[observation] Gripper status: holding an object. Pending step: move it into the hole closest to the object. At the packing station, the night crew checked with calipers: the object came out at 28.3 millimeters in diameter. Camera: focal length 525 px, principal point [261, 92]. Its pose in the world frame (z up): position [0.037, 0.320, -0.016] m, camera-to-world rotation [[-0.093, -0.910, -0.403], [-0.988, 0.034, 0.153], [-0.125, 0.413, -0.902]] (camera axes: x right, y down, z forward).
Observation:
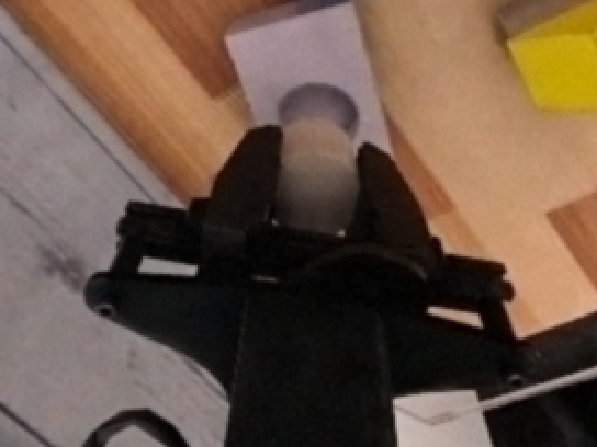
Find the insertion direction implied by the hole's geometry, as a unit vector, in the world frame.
[0.00, 0.00, -1.00]

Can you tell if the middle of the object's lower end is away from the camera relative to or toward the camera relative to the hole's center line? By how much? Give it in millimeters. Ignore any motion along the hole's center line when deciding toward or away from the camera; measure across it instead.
Away, 1 mm

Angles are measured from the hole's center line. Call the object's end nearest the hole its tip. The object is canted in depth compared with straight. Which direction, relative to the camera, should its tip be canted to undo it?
Toward the camera

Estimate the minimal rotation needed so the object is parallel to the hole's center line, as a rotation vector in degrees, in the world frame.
[-3, -6, 0]

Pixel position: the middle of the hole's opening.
[316, 121]

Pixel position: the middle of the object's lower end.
[312, 155]

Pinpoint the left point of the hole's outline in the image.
[274, 118]

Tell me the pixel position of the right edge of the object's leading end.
[353, 158]

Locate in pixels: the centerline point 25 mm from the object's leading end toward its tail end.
[313, 190]

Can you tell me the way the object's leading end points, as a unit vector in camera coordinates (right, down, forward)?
[0.08, -0.31, 0.95]

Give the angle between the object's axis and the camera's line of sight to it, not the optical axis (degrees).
25°

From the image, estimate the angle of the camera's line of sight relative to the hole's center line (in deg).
28°

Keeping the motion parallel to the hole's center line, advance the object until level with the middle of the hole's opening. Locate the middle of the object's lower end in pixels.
[314, 122]

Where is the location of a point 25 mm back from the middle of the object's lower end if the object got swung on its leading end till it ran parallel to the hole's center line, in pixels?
[309, 198]

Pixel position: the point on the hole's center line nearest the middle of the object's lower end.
[314, 153]

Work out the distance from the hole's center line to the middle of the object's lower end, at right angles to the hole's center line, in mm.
1 mm
